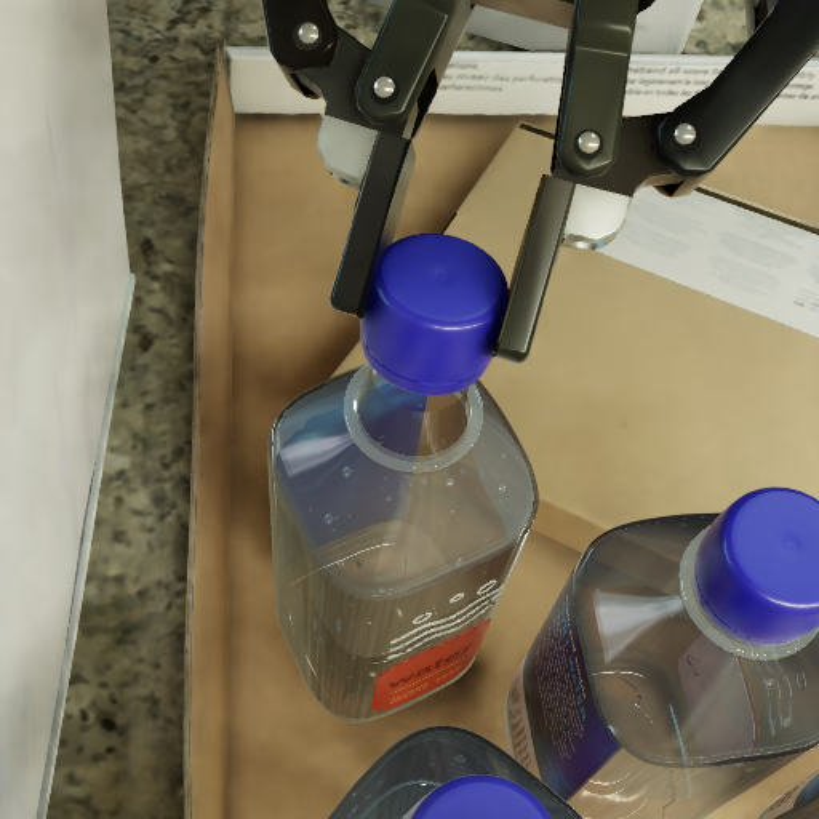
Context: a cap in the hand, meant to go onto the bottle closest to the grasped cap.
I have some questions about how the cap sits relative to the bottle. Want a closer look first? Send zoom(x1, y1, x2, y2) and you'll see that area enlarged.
zoom(340, 240, 540, 440)
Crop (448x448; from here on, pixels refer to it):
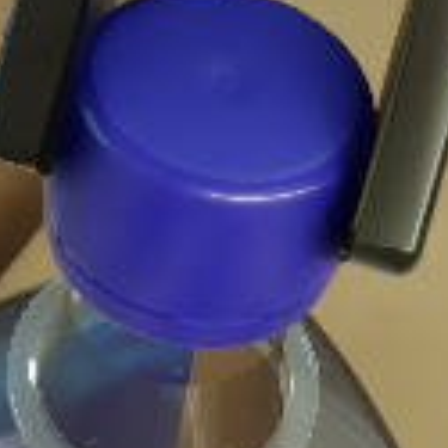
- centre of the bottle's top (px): (180, 285)
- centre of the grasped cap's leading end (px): (190, 239)
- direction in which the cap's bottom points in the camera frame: [-0.15, 0.62, 0.77]
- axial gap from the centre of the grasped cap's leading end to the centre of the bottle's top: 4.5 mm
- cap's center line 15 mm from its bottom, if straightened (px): (205, 152)
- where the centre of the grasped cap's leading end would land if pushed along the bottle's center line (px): (185, 263)
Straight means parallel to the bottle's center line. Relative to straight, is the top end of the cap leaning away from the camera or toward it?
It leans 10 degrees away from the camera.
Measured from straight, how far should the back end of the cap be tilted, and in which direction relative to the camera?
10°, toward the camera
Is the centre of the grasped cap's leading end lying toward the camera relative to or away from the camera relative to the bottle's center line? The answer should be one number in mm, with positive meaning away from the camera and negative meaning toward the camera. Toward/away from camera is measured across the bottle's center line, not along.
2.7
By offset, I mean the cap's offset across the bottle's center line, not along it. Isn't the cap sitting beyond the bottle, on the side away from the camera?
Yes
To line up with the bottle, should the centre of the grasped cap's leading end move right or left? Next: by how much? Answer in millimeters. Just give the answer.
left, 0.1 mm
